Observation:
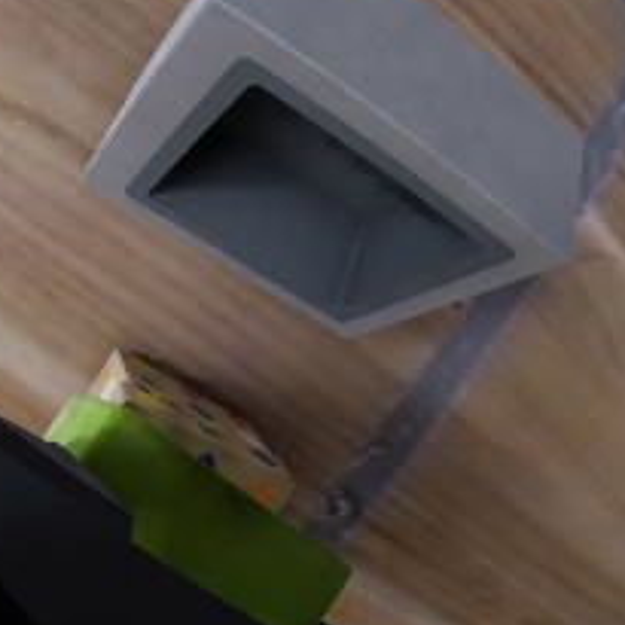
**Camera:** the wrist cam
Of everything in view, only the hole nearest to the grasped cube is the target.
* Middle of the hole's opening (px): (304, 218)
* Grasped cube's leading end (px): (202, 472)
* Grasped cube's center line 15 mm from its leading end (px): (163, 530)
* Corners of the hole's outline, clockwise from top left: (253, 81), (488, 250), (337, 311), (145, 195)
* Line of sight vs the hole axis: 57 degrees
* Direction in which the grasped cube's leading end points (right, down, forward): [0.55, -0.80, 0.24]
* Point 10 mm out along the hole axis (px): (290, 254)
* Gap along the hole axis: 58.2 mm
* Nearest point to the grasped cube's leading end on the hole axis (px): (211, 460)
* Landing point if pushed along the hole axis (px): (289, 248)

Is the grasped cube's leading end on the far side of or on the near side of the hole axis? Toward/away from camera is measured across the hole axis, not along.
Far side

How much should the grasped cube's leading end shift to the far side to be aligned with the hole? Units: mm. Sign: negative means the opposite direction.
-14.8

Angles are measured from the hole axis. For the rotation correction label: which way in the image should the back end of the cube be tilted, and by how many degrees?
Right, 13°

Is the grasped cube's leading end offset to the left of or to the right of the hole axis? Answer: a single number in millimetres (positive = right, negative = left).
-0.7

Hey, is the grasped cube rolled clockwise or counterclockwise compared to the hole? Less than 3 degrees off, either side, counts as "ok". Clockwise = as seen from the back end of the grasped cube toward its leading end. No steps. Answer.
ok

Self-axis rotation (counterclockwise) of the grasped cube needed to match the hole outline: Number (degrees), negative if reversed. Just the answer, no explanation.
0

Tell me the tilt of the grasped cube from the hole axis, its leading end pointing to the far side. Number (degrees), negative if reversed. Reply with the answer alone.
-7

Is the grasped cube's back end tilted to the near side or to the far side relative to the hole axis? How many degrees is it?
Far side, 7 degrees

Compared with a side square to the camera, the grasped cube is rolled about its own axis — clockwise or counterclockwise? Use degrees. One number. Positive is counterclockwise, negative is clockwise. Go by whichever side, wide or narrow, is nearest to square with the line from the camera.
-20
